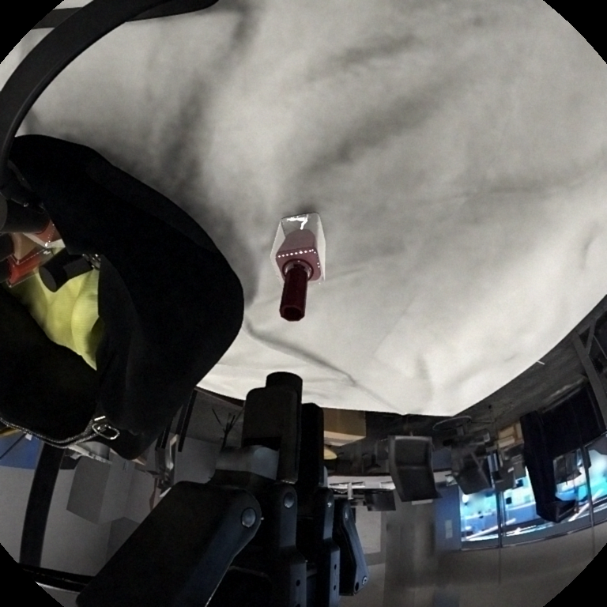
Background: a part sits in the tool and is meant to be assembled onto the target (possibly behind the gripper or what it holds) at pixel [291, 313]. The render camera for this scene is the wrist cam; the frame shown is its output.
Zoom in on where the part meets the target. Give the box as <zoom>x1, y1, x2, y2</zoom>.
<zoom>230, 280, 370, 420</zoom>
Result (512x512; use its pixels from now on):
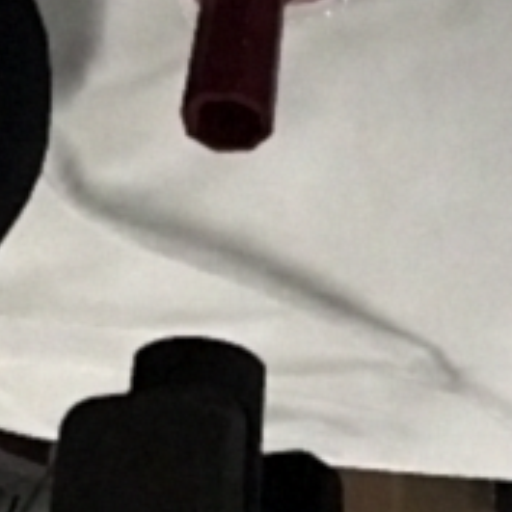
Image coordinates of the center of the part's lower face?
(199, 365)
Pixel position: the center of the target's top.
(226, 123)
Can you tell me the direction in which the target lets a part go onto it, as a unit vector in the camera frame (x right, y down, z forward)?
[0.07, -0.73, 0.68]
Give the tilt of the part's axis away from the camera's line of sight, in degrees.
64
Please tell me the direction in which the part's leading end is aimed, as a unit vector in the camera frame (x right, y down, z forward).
[0.04, -0.74, 0.67]
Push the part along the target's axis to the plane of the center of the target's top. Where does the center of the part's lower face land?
(222, 182)
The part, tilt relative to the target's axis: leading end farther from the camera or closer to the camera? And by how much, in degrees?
0 degrees
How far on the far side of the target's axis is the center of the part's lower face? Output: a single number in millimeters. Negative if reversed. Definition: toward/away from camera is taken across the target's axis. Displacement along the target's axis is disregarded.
13.0
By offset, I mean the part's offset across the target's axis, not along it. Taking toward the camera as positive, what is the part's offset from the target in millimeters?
-13.0 mm
